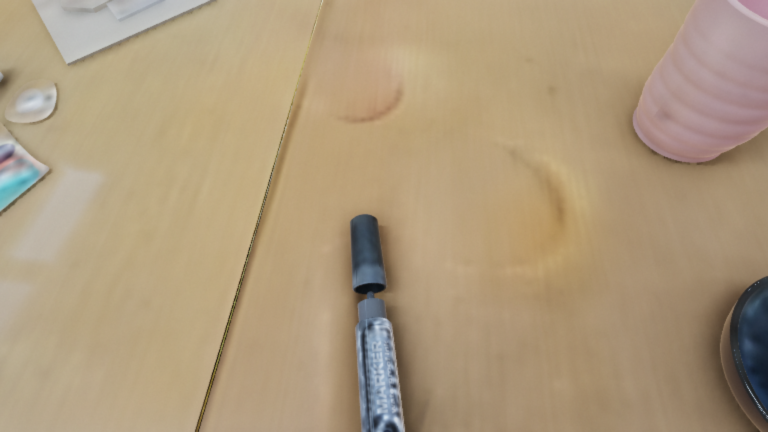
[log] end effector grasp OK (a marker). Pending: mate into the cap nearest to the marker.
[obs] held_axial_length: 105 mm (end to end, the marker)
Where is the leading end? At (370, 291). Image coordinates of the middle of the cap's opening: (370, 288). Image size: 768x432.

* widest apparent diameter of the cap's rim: 29 px
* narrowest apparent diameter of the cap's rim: 10 px
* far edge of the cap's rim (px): (370, 293)
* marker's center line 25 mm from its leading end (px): (374, 336)
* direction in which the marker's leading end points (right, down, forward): [-0.10, -0.80, 0.59]
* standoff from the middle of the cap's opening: 1.9 mm
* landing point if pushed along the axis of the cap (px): (370, 288)
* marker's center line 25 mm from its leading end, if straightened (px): (374, 338)
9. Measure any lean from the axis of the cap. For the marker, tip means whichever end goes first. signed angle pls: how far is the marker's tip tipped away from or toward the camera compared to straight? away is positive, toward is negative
+6°
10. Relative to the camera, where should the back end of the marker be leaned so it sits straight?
Away from the camera
